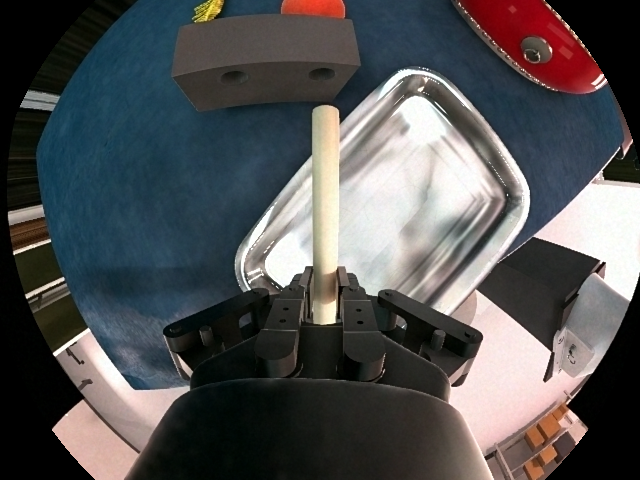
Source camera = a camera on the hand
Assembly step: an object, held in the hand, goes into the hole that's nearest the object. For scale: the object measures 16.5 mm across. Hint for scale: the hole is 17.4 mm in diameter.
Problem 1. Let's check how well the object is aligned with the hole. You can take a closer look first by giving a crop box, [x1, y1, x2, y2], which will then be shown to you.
[230, 20, 410, 200]
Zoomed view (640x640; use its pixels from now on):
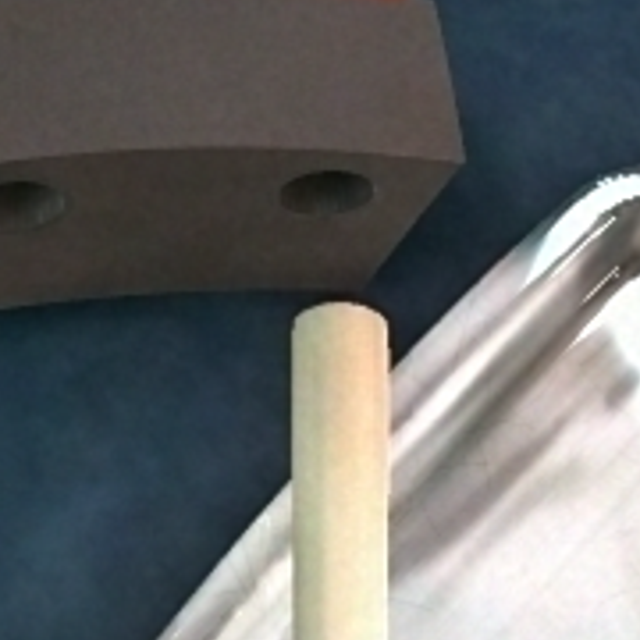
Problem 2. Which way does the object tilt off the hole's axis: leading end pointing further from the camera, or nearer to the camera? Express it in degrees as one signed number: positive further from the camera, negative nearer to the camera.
-4
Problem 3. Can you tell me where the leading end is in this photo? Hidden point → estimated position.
[339, 311]
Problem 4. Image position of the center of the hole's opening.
[326, 194]
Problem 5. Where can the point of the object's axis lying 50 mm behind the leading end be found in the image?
[339, 588]
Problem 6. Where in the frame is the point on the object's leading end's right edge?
[382, 311]
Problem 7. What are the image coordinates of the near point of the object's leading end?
[338, 298]
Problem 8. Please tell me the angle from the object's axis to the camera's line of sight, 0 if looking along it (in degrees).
73°
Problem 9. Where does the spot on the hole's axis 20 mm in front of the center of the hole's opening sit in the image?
[336, 288]
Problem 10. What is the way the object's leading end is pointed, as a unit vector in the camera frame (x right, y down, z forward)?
[0.00, -0.96, -0.28]
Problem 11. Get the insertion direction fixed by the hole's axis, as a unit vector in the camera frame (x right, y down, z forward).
[-0.09, -0.97, -0.21]
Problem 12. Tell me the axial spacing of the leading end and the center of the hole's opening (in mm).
24 mm
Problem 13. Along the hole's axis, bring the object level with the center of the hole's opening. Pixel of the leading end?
[328, 198]
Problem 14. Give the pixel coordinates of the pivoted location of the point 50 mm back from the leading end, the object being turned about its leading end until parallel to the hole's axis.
[365, 587]
